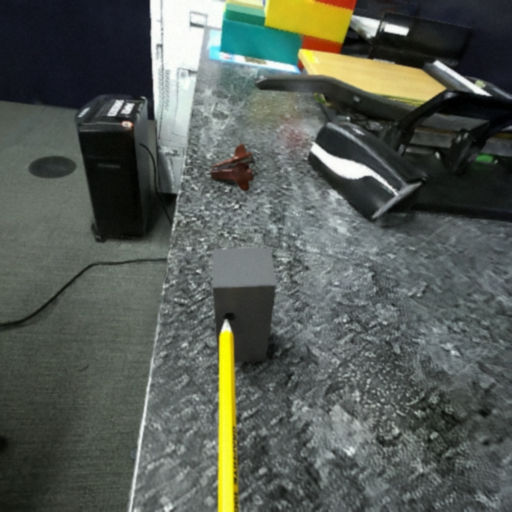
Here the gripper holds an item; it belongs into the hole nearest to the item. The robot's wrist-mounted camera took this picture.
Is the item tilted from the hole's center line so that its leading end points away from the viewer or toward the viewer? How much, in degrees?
5.4 degrees away

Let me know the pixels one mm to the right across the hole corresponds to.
1.7

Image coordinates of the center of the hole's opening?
[229, 316]

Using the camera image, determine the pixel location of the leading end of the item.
[226, 319]

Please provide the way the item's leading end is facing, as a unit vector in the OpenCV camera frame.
[-0.08, -0.64, 0.76]

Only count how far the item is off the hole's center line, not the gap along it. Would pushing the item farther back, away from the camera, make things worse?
No

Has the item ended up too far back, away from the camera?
No

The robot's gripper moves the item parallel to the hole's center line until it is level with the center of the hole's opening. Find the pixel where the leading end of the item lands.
[226, 312]
